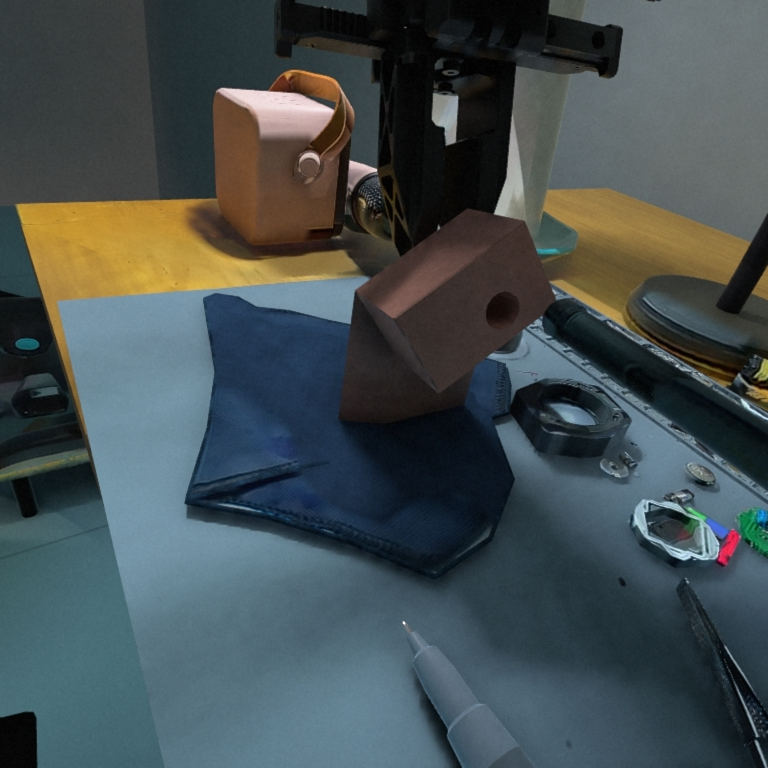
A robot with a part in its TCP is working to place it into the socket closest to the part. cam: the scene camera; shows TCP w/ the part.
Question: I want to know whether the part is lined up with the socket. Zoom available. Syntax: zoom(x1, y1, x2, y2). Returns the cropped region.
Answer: zoom(440, 180, 690, 430)
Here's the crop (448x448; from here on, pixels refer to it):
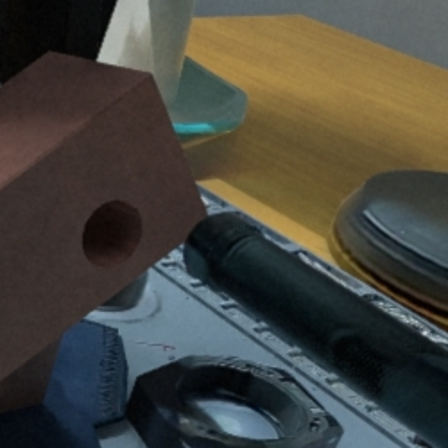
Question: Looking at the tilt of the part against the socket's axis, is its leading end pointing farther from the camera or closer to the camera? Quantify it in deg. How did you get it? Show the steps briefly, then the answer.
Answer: Leading end at (210, 243)
30 mm back along its center line: (350, 337)
If it were straight, that would be at (360, 307)
The difference has a component of 8.0 px farther from the camera
At about 5.31 px/mm, that's 8.0 / 5.31 = 1.5 mm
Its rear end leans asin(1.5 / 30) = 3° that way, so its leading end points closer to the camera
Final answer: Closer, 3°
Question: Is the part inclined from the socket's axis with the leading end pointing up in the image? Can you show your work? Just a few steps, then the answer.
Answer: Leading end at (210, 243)
30 mm back along its center line: (350, 337)
If it were straight, that would be at (360, 307)
The difference has a component of 31.1 px down in the image
At about 8.06 px/mm, that's 31.1 / 8.06 = 3.9 mm
Its rear end leans asin(3.9 / 30) = 7° that way, so its leading end points up in the image
Final answer: Yes
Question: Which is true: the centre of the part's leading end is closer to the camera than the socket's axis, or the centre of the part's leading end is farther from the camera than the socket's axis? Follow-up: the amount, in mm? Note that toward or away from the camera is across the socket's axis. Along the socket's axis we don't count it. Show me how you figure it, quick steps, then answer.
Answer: Leading end at (210, 243), socket at (112, 234)
Gap along the axis ≈ 18.4 mm
Pushed straight in, it lands at (141, 213)
Its miss has a component of 16.9 px farther from the camera
Scale that way ≈ 4.74 px/mm
Offset = 16.9 / 4.74 = 3.6 mm
Final answer: Farther, 3.6 mm
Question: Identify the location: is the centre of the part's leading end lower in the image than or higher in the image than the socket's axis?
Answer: Higher
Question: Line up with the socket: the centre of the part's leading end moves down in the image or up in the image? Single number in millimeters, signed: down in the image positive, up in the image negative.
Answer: 5.2
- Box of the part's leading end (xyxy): [179, 208, 241, 275]
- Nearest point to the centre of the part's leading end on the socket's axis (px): (178, 266)
